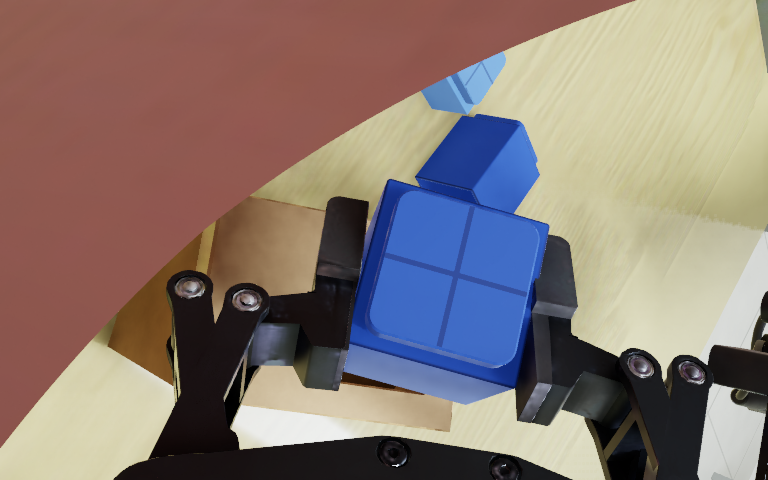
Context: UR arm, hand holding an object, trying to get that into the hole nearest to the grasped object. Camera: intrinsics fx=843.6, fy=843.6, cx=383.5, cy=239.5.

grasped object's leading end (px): [416, 317]
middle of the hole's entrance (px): [374, 322]
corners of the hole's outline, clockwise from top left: [321, 247], [442, 269], [425, 395], [301, 377]
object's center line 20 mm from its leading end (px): [432, 300]
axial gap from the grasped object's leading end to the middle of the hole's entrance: 34 mm
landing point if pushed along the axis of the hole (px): [373, 319]
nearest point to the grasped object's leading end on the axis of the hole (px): [416, 320]
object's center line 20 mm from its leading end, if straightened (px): [449, 315]
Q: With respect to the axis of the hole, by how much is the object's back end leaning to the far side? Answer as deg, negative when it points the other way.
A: -9
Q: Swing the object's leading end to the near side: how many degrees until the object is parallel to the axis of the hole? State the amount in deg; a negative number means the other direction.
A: 9
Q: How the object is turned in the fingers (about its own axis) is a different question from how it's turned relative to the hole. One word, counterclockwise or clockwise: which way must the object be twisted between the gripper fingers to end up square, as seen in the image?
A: counterclockwise
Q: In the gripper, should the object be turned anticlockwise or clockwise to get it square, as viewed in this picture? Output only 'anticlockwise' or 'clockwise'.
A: anticlockwise
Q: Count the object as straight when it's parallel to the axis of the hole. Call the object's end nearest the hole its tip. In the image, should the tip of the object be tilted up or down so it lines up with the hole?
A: up
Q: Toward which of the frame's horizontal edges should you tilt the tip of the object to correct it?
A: Toward the top edge
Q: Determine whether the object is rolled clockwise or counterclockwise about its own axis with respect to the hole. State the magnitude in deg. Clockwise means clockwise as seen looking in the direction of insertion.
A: clockwise, 8 degrees
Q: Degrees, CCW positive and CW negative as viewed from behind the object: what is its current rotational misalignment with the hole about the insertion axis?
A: -8°
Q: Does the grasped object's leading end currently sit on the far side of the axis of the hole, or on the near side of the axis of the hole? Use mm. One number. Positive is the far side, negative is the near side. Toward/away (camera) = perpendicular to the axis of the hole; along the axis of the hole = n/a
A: 0
